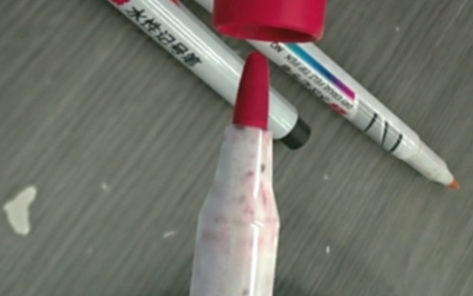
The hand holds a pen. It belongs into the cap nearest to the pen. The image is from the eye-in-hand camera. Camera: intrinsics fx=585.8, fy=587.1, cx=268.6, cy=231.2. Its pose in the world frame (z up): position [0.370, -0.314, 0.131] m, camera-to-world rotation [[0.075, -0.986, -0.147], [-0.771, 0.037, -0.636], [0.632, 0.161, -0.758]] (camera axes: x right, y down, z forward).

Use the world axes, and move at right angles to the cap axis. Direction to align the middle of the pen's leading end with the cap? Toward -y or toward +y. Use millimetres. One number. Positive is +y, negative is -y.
-1.7

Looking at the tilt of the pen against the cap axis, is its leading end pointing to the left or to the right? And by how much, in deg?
1 deg right

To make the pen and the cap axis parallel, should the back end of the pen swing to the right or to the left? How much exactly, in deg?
1 deg right

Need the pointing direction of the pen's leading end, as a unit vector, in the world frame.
[1.00, -0.02, 0.05]

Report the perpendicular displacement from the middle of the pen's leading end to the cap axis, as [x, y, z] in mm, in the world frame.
[0.0, -1.7, -1.1]

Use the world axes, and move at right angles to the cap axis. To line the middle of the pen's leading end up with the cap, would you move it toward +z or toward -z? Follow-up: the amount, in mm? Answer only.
1.1 mm -z

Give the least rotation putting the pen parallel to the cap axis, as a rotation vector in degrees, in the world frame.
[0, 1, 1]

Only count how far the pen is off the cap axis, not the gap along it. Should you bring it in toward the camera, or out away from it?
Out away from it

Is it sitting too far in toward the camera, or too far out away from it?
Too far in toward the camera
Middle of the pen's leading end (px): [257, 51]
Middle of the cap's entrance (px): [266, 34]
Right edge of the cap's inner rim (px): [313, 39]
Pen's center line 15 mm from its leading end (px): [240, 207]
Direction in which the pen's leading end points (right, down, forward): [0.12, -0.98, -0.17]
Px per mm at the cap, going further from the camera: 1.6
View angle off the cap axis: 81 deg
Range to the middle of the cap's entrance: 6.0 cm
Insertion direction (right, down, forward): [0.10, -0.98, -0.17]
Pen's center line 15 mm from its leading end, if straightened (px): [243, 208]
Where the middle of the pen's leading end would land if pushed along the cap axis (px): [259, 30]
